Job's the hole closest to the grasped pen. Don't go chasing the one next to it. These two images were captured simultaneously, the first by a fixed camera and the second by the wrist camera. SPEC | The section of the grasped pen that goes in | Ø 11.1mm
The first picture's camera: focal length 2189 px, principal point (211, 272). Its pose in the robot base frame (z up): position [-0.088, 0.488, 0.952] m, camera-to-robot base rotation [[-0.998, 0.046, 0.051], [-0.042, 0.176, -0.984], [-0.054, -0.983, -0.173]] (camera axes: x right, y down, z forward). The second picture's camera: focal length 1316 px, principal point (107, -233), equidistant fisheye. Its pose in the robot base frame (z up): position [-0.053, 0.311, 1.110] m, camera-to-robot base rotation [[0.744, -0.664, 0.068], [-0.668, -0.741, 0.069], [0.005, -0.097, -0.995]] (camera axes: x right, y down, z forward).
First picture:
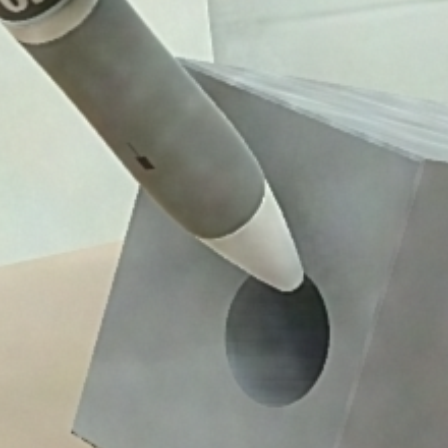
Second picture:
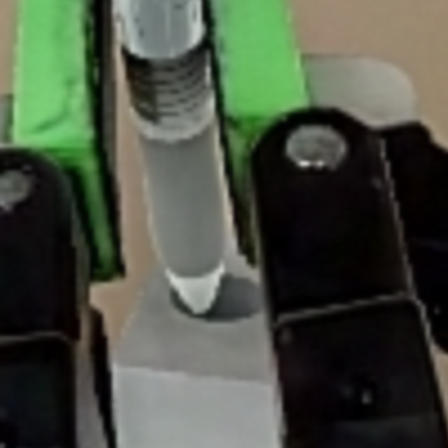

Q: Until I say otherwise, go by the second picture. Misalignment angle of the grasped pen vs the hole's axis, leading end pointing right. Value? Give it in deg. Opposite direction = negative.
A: +5
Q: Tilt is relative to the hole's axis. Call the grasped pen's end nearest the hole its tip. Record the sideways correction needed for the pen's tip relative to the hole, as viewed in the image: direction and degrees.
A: Left, 5°
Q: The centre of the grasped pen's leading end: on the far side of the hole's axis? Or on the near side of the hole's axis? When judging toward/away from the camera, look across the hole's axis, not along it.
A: Near side
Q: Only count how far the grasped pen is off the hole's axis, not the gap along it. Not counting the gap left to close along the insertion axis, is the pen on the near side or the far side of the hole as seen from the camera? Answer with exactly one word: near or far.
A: near
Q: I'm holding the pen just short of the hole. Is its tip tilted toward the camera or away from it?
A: Away from the camera.
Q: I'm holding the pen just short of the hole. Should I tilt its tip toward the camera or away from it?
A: Toward the camera.
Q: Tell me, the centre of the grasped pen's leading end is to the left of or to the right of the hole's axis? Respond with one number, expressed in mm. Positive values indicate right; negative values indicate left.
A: -2.9
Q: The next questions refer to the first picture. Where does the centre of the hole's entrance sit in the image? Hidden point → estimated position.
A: (276, 335)
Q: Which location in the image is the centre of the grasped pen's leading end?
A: (290, 279)
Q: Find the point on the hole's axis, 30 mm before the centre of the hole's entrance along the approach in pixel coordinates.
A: (75, 326)
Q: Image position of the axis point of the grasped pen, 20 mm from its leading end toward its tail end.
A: (205, 178)
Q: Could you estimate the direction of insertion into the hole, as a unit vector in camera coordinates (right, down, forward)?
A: [0.70, 0.05, 0.71]
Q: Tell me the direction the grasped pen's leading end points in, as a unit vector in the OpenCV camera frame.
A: [0.46, 0.52, 0.72]
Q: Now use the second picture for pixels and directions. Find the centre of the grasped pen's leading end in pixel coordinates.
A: (200, 304)
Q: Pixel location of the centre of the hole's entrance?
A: (218, 297)
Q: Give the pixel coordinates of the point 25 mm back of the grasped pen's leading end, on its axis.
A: (188, 217)
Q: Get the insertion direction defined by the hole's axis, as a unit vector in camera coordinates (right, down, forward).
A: [-0.01, 0.99, 0.12]
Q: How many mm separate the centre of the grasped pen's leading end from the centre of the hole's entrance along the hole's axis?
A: 2.4 mm
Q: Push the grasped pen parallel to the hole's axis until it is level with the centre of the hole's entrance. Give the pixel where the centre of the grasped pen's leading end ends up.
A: (199, 317)
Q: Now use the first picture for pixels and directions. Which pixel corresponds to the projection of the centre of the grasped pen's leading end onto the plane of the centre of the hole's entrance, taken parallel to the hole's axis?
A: (305, 280)
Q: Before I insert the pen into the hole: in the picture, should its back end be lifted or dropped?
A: Dropped
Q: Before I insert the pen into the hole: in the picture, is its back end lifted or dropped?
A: Lifted
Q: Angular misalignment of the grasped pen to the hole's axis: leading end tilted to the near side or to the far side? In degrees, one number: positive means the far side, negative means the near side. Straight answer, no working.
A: +10
